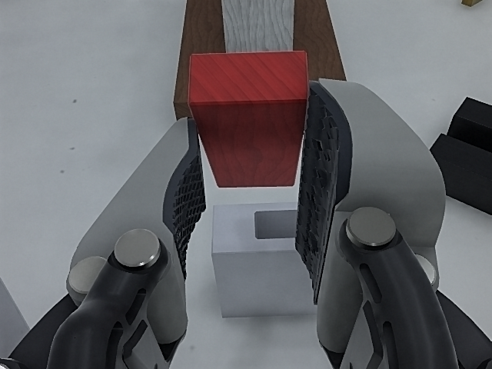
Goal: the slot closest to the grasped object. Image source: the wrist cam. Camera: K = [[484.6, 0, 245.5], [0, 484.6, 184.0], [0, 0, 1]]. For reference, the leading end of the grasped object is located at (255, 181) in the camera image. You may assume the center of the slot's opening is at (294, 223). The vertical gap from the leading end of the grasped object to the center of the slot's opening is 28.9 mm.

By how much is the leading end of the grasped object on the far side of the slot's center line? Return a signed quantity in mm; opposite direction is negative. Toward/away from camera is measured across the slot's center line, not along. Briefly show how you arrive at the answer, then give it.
Bottom at (255, 181), slot at (294, 223)
Gap along the axis ≈ 28.9 mm
Pushed straight in, it lands at (257, 228)
Its miss has a component of 5.5 px toward the camera
Scale that way ≈ 1.96 px/mm
Offset = 5.5 / 1.96 = 2.8 mm
=> -2.8
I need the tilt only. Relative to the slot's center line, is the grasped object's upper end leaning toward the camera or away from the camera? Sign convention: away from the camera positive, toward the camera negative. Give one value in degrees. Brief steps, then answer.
If it were straight, the grasped object would be seen about 42° from end-on
It's seen about 21° from end-on
Its upper end leans 42 - 21 = 21° toward the camera, so its bottom points away from the camera
=> -21
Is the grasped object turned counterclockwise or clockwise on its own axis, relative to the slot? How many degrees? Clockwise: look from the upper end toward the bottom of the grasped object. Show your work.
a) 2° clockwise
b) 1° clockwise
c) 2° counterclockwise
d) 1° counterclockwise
Across its bottom, its midline runs from (217, 181) to (294, 180)
Matched to the slot, that would run from (217, 182) to (294, 179)
So it's rolled about 2° clockwise
=> a
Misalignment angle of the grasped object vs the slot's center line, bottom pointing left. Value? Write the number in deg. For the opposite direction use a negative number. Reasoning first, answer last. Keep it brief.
Bottom at (255, 181)
50 mm back along its center line: (250, 114)
If it were straight, that would be at (250, 64)
The difference has a component of 2.0 px right
At about 3.59 px/mm, that's 2.0 / 3.59 = 0.6 mm
Its upper end leans asin(0.6 / 50) = 1° that way, so its bottom points left
=> 1
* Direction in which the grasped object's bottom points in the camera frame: [0.05, 0.35, 0.93]
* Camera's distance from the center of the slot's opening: 20.1 cm
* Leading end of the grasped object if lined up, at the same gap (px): (296, 175)
